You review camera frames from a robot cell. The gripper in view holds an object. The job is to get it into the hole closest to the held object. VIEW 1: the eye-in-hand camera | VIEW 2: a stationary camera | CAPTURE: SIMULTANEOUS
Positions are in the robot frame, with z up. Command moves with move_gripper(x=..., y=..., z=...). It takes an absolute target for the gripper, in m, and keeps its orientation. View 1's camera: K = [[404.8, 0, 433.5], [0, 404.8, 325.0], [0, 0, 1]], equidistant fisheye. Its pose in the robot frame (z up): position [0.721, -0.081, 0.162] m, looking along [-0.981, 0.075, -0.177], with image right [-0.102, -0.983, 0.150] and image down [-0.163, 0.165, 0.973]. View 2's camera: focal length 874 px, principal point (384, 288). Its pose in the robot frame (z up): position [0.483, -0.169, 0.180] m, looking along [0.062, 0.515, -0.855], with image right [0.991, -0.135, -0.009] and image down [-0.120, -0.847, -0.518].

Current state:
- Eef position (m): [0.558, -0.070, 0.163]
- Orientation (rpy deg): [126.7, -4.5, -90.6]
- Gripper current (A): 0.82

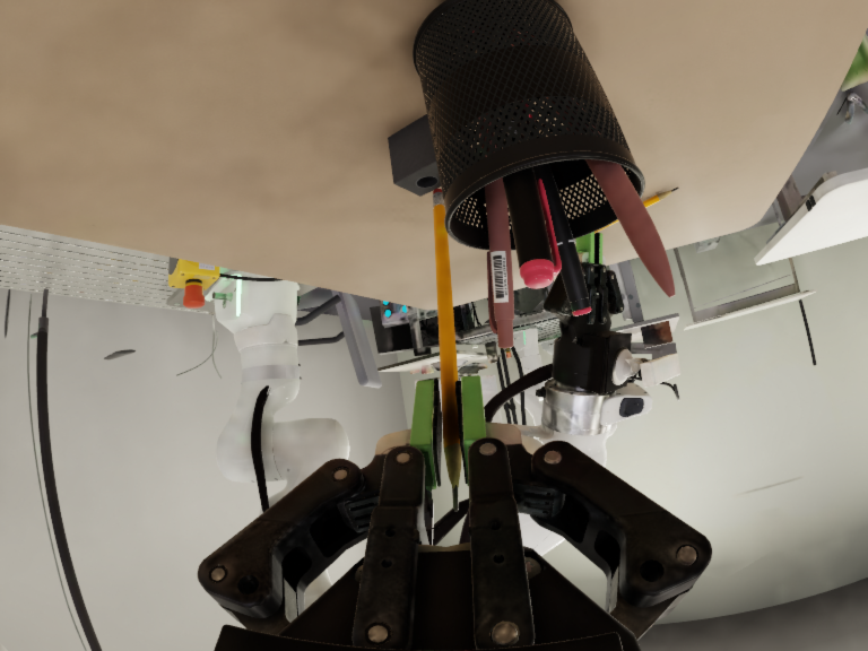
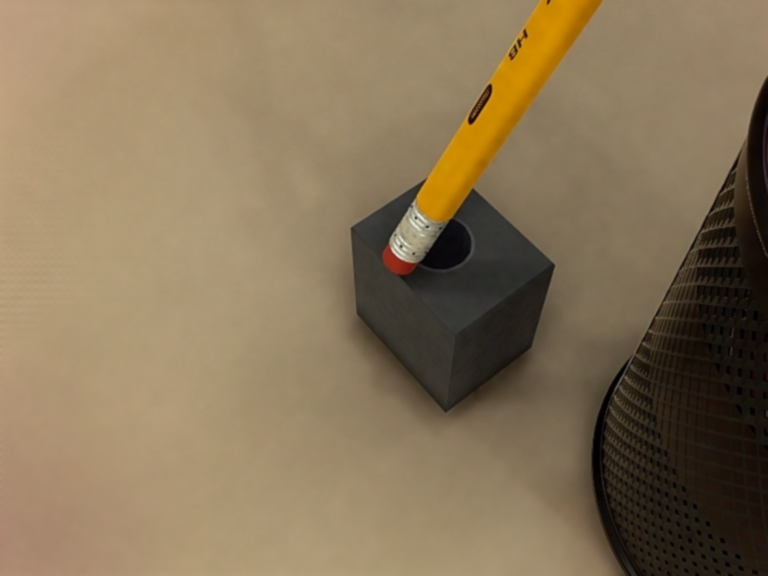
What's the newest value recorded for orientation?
[126.7, -4.5, -90.6]

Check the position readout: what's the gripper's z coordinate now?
0.163 m
